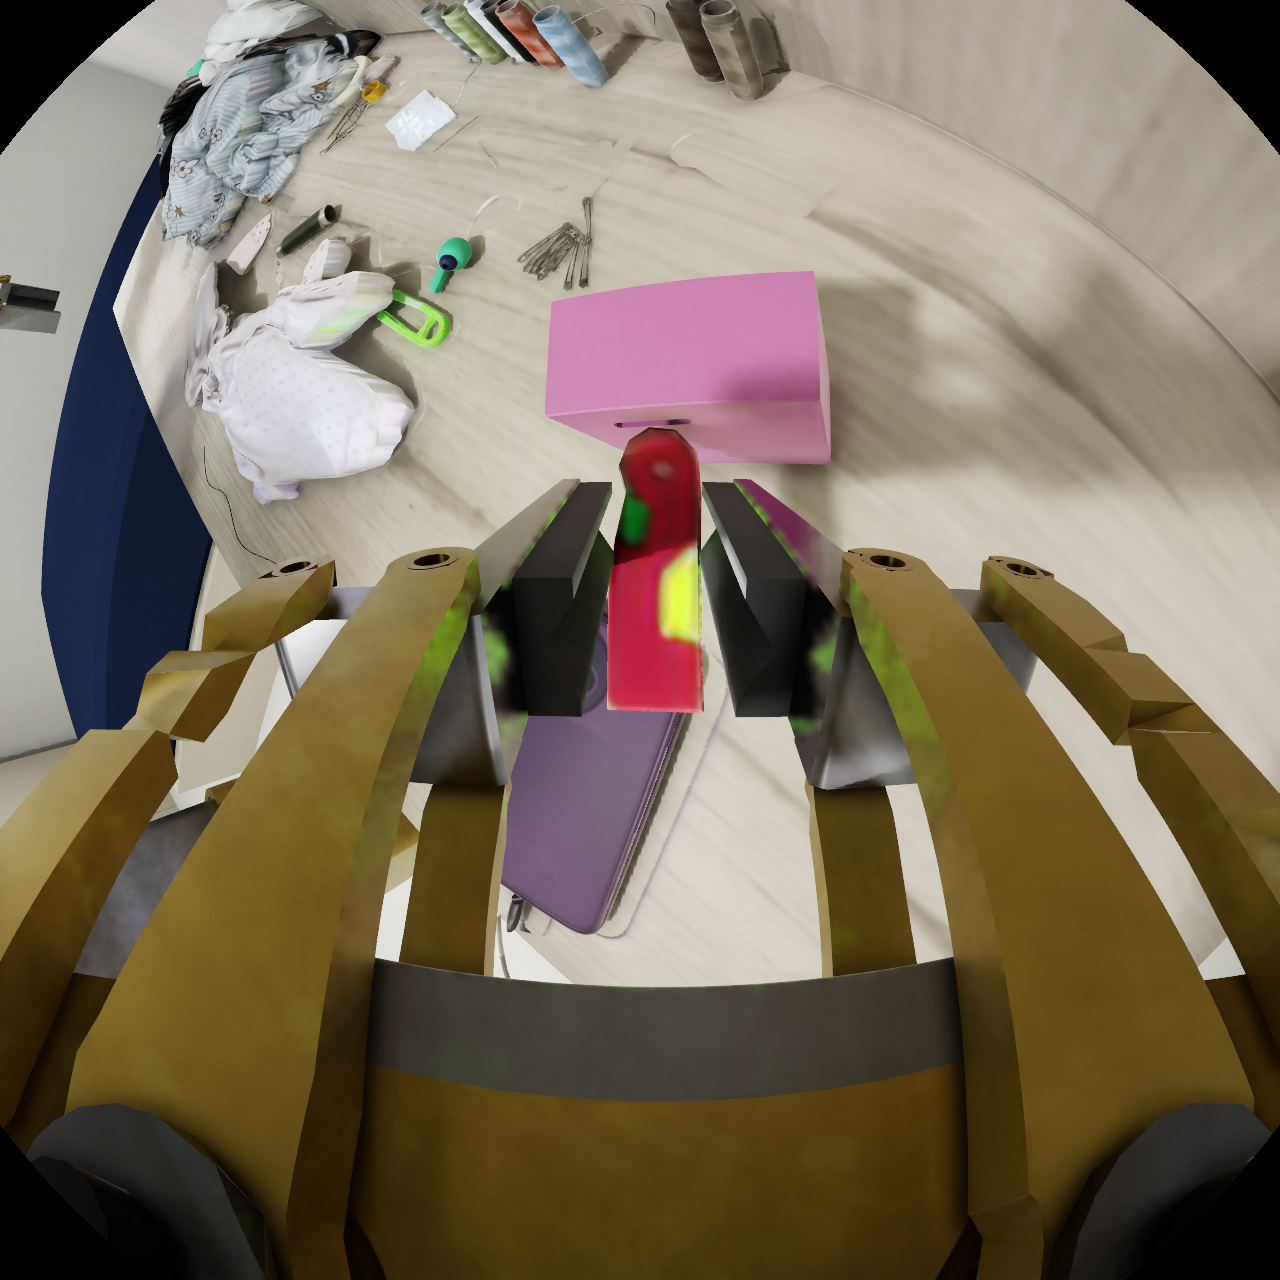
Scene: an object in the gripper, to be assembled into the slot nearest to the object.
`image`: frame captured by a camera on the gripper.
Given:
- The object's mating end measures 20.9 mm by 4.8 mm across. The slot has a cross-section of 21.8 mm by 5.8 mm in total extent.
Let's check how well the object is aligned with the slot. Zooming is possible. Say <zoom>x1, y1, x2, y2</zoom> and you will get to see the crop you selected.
<zoom>440, 290, 890, 740</zoom>
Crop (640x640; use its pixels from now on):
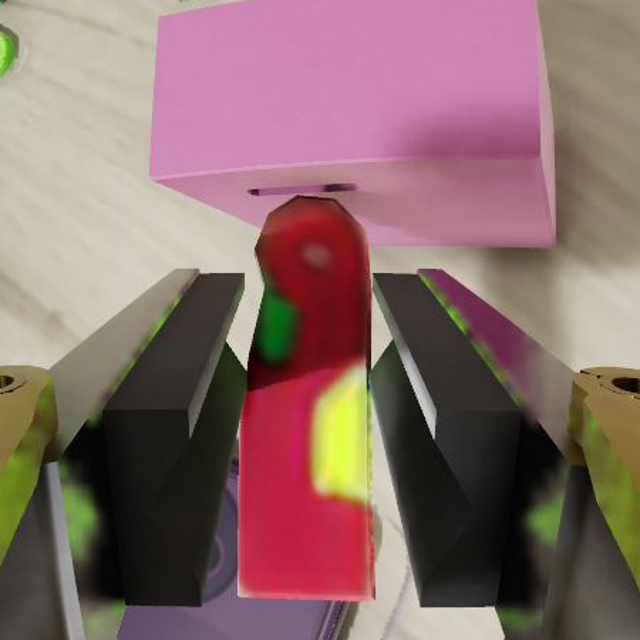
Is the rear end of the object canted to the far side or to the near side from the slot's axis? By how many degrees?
8 degrees to the near side
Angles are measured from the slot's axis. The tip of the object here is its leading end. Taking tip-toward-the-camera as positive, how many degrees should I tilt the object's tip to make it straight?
8 degrees
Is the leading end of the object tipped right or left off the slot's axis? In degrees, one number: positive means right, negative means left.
-1
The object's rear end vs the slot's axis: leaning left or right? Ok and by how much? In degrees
1 degree right
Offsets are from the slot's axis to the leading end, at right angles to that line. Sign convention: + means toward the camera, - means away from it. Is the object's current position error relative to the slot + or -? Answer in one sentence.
The error is +.
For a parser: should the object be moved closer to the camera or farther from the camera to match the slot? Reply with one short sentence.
It should be moved farther from the camera.
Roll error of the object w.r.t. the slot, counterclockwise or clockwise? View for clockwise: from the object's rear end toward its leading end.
Clockwise
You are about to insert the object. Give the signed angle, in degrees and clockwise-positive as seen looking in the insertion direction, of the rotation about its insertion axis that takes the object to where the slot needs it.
-18°
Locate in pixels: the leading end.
(312, 197)
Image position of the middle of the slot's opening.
(302, 189)
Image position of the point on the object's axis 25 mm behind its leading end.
(311, 331)
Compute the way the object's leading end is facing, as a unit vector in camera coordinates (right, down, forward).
[0.01, -1.00, -0.01]
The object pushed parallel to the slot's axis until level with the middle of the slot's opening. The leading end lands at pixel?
(312, 184)
